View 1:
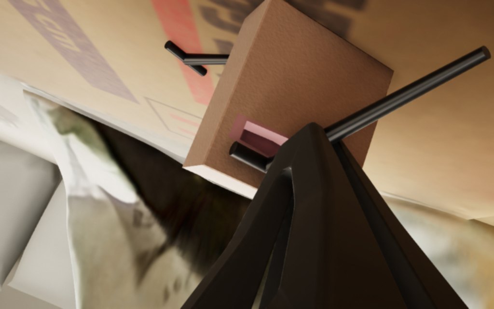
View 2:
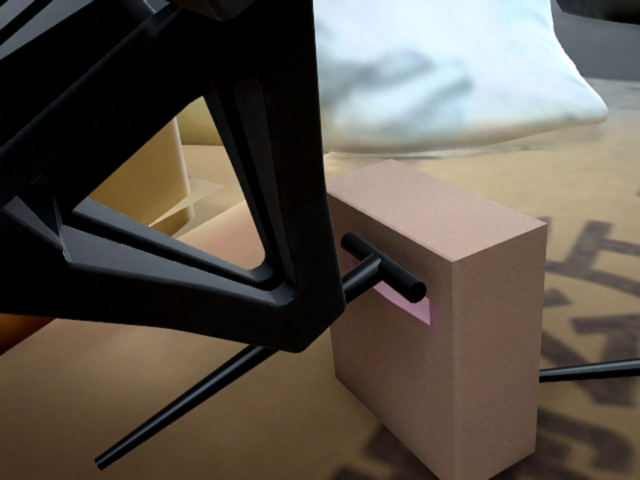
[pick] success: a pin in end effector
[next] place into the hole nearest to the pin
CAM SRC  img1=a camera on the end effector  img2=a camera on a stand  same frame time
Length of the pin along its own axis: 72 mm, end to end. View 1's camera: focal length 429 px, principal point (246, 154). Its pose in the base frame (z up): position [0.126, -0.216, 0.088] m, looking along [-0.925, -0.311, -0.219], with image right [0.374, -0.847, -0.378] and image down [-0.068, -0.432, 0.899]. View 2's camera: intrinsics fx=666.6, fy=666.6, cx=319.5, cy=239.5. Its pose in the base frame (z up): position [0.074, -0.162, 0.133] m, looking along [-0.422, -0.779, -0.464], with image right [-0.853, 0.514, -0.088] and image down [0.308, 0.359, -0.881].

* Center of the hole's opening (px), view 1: (282, 149)
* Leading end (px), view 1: (266, 169)
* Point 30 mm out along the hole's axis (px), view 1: (335, 141)
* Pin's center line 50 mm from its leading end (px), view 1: (390, 102)
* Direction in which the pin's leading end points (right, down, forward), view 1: [-0.53, 0.33, 0.78]
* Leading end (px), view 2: (389, 258)
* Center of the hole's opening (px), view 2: (387, 284)
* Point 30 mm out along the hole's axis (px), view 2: (271, 331)
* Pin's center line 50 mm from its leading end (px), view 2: (195, 396)
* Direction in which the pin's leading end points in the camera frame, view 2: [0.81, -0.55, 0.20]
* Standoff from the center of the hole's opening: 1.7 mm
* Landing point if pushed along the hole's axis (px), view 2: (395, 256)
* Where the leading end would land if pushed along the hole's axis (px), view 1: (264, 169)

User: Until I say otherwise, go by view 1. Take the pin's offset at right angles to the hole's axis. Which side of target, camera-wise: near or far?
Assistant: Near.

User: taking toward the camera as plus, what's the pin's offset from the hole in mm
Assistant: +7.5 mm

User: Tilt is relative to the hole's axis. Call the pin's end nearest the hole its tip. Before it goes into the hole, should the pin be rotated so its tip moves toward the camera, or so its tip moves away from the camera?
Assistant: It should be rotated so its tip moves away from the camera.

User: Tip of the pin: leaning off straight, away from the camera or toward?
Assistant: Toward

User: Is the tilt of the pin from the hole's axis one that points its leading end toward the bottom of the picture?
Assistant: Yes
